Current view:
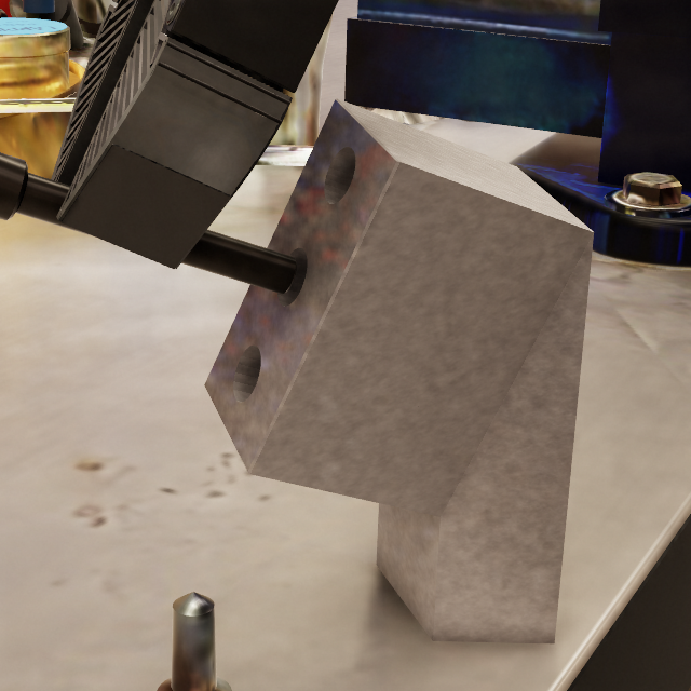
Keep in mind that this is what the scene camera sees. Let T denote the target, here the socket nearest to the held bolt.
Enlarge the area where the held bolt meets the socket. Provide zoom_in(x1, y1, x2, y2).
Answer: zoom_in(150, 180, 330, 360)
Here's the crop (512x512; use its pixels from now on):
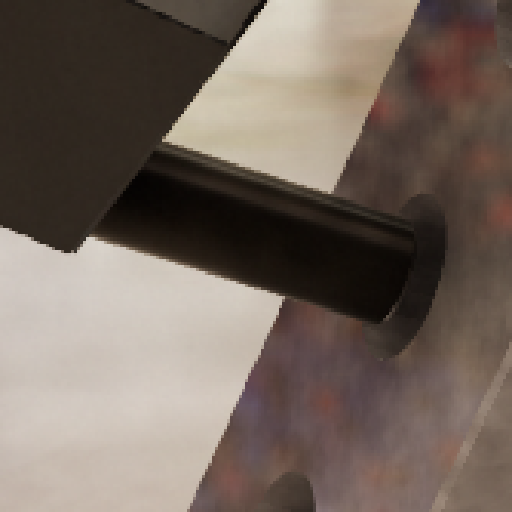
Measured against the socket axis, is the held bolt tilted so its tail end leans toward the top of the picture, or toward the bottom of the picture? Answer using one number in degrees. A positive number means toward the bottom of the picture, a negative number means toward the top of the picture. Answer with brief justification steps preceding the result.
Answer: Leading end at [394, 272]
20 mm back along its center line: [156, 198]
If it were straight, that would be at [161, 201]
The difference has a component of 1.6 px toward the top of the picture
At about 13.49 px/mm, that's 1.6 / 13.49 = 0.1 mm
Its tail end leans asin(0.1 / 20) = 0° that way
Answer: 0
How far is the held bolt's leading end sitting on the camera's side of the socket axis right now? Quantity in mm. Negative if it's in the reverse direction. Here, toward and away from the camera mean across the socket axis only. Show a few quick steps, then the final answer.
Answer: Leading end at [394, 272], socket at [403, 276]
Gap along the axis ≈ 0.8 mm
Pushed straight in, it lands at [403, 275]
Its miss has a component of 0.4 px further from the camera
Scale that way ≈ 5.57 px/mm
Offset = 0.4 / 5.57 = 0.1 mm
Answer: -0.1
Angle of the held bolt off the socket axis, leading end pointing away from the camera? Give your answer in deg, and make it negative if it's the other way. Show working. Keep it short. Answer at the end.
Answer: Leading end at [394, 272]
20 mm back along its center line: [156, 198]
If it were straight, that would be at [161, 201]
The difference has a component of 7.3 px further from the camera
At about 4.99 px/mm, that's 7.3 / 4.99 = 1.5 mm
Its tail end leans asin(1.5 / 20) = 4° that way, so its leading end points nearer to the camera
Answer: -4
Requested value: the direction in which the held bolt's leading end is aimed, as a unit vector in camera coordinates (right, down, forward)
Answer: [0.88, 0.26, 0.41]
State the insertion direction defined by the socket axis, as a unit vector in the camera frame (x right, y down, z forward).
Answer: [0.85, 0.24, 0.47]
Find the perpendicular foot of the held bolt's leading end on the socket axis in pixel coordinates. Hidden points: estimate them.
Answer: [395, 273]
